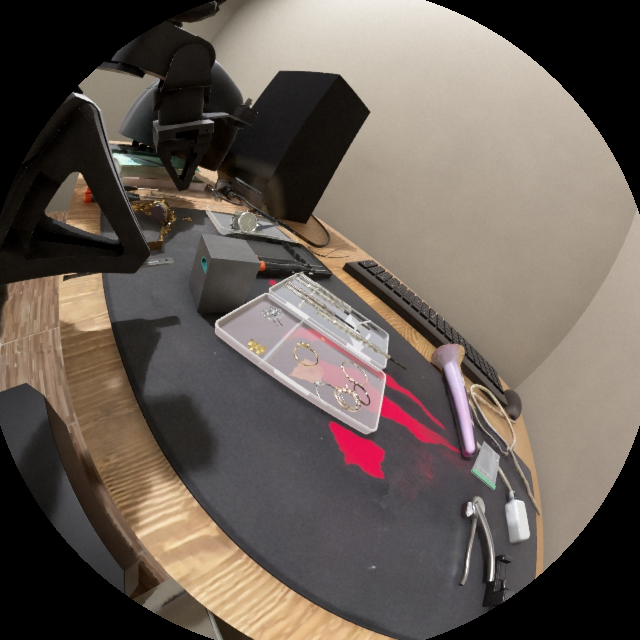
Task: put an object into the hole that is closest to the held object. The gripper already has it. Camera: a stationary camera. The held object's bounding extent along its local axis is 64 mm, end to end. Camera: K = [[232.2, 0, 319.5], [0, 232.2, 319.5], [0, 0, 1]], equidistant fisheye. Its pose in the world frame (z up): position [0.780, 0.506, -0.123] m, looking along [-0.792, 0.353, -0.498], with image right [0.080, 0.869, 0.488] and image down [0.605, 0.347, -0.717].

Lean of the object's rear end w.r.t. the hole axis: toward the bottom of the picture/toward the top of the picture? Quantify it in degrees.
9 degrees down
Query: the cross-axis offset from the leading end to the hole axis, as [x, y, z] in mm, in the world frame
[-1.2, -0.8, -1.4]
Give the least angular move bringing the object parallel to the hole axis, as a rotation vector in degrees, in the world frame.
[-3, -2, -11]
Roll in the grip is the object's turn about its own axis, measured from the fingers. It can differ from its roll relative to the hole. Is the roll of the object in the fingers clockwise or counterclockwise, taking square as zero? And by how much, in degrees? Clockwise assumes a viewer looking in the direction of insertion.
Hard to tell from this view: probably between 6 degrees clockwise and 31 degrees counterclockwise. I'd look again from closer, or from another side.
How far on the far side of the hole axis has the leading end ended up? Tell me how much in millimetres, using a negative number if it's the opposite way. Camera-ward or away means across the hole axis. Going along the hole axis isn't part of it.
-2
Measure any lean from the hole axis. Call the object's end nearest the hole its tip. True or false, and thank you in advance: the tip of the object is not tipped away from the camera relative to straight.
False
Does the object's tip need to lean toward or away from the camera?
It needs to lean toward the camera.
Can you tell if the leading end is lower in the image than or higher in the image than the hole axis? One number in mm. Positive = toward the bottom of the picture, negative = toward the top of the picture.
0
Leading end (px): [173, 260]
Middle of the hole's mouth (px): [204, 263]
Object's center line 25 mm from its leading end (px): [131, 265]
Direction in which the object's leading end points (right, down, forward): [0.60, -0.21, 0.77]
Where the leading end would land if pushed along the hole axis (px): [205, 262]
